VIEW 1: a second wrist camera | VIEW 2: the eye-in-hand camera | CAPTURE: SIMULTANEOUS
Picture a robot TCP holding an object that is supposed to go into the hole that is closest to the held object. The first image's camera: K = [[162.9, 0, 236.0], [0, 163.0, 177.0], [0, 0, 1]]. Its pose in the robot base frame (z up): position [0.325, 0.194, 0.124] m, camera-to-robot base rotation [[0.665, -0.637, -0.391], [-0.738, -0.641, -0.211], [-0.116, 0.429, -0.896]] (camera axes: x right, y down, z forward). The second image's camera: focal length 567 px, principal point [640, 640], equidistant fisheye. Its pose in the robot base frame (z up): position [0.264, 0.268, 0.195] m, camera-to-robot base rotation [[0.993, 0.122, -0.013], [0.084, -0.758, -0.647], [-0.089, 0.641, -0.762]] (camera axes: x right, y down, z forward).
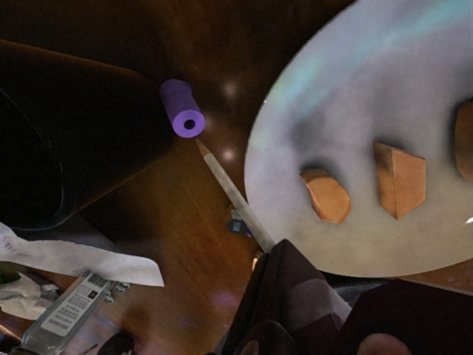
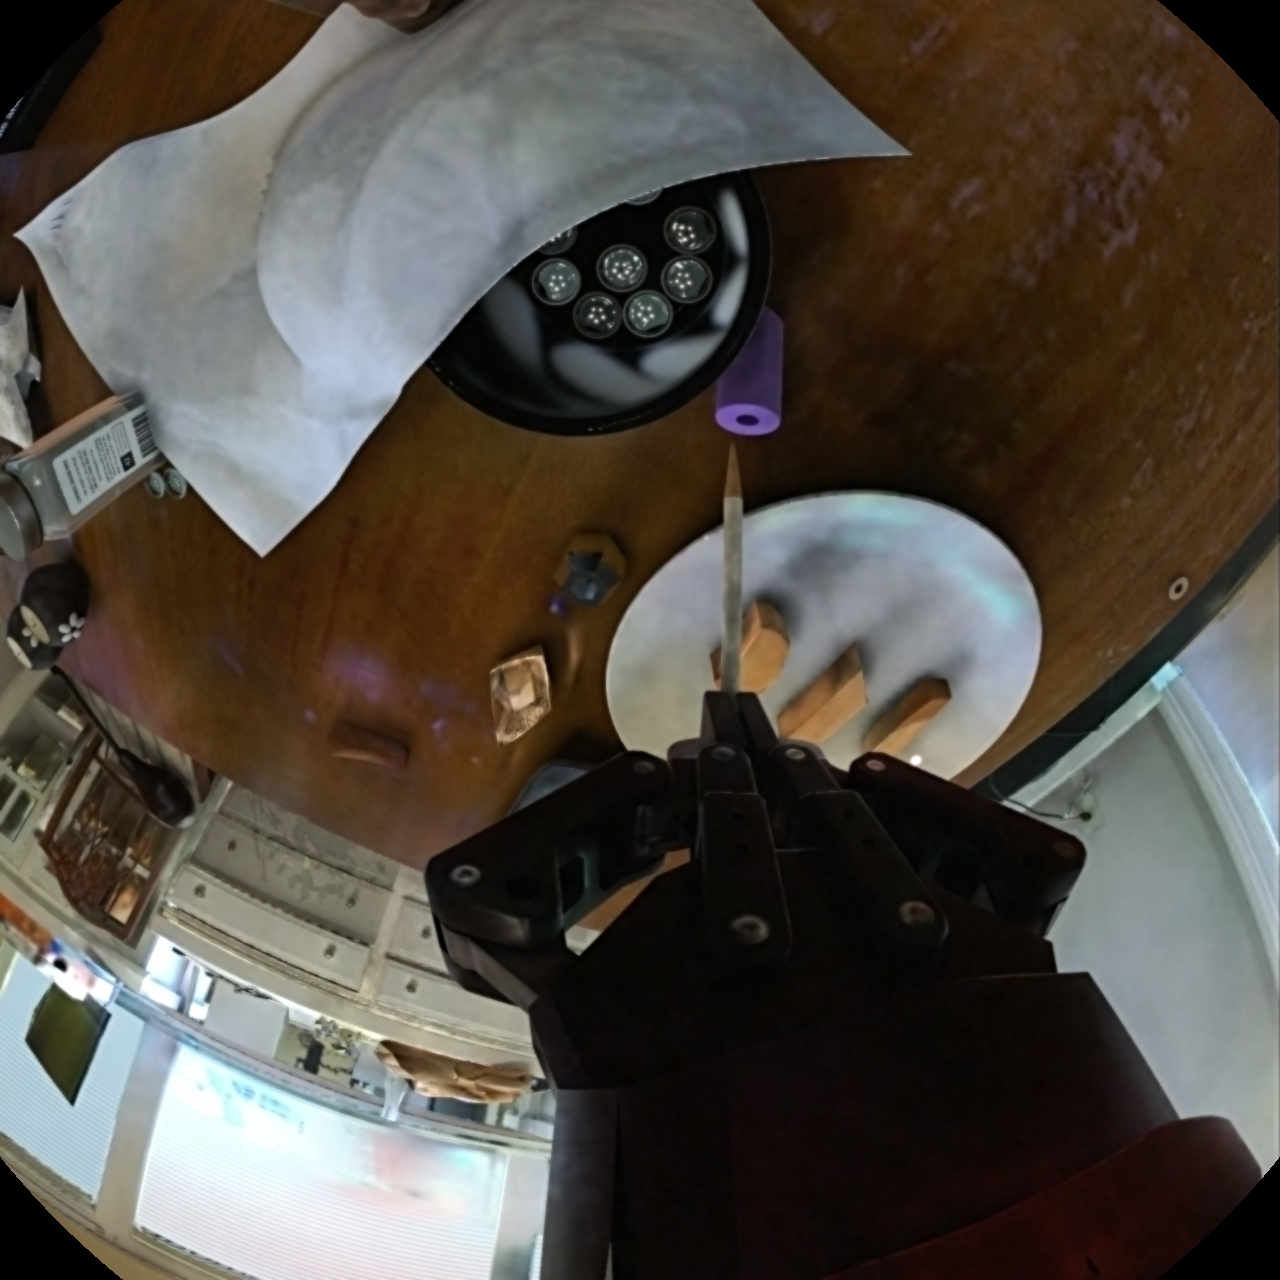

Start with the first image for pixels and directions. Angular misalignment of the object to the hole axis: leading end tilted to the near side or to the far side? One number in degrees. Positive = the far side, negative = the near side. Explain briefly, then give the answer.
Leading end at [194, 136]
50 mm back along its center line: [233, 194]
If it were straight, that would be at [225, 199]
The difference has a component of 0.5 px to the near side
At about 0.84 px/mm, that's 0.5 / 0.84 = 0.6 mm
Its rear end leans asin(0.6 / 50) = 1° that way, so its leading end points to the far side
Final answer: 1
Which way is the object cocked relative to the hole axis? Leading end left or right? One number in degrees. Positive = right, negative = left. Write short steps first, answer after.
Leading end at [194, 136]
50 mm back along its center line: [233, 194]
If it were straight, that would be at [225, 199]
The difference has a component of 9.8 px right
At about 2.02 px/mm, that's 9.8 / 2.02 = 4.9 mm
Its rear end leans asin(4.9 / 50) = 6° that way, so its leading end points left
Final answer: -6
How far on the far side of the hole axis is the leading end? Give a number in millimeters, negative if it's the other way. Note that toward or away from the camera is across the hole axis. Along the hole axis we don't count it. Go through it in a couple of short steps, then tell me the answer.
The first image: leading end at [194, 136], hole at [189, 124]
The second image: leading end at [732, 437], hole at [747, 420]
Let g be the gap along the axis, d the offset away from the first image's camera, and s the offset to the right in the first image
s ≈ -0.4 mm
In the first image it looks 7.6 mm out along the axis: 0.61 g + 0.79 d = 7.6
In the second image it looks 6.1 mm out along the axis: 0.88 g + 0.35 d + 0.32 s = 6.1
Solving: g = 4.7 mm, d = 6.0 mm
Final answer: 6.0
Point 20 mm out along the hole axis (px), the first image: [199, 145]
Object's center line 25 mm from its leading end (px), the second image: [733, 512]
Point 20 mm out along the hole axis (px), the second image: [743, 477]
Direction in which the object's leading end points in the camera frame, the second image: [0.04, -1.00, 0.05]
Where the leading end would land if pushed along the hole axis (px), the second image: [733, 425]
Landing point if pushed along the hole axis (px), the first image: [192, 132]
